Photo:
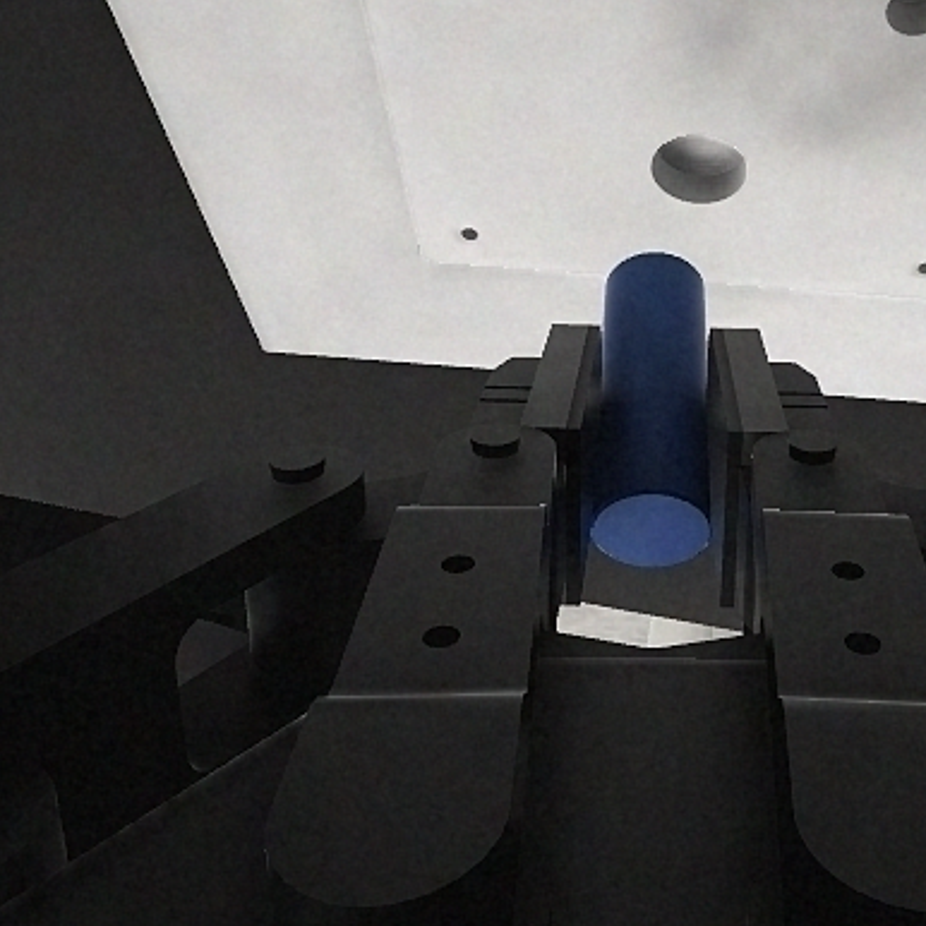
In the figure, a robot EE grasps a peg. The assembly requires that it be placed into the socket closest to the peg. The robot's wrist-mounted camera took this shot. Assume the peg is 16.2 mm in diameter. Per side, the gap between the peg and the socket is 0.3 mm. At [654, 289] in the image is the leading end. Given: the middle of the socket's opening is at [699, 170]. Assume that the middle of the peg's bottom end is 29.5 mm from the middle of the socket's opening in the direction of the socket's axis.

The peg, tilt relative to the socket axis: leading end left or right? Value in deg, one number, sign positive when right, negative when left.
-4

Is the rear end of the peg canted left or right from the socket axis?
Right

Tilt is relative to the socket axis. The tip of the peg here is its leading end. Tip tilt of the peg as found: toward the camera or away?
As found, the tip is tilted 11° away from the camera.

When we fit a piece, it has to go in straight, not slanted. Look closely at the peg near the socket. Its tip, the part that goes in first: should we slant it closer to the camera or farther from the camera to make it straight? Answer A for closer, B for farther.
A

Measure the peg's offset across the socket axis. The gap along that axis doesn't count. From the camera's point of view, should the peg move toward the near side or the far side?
Toward the far side.

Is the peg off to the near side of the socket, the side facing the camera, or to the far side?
near
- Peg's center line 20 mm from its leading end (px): [653, 375]
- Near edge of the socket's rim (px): [703, 135]
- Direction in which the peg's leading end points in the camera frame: [-0.01, -0.65, 0.76]
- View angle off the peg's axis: 40°
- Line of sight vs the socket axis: 45°
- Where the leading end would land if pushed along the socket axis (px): [669, 162]
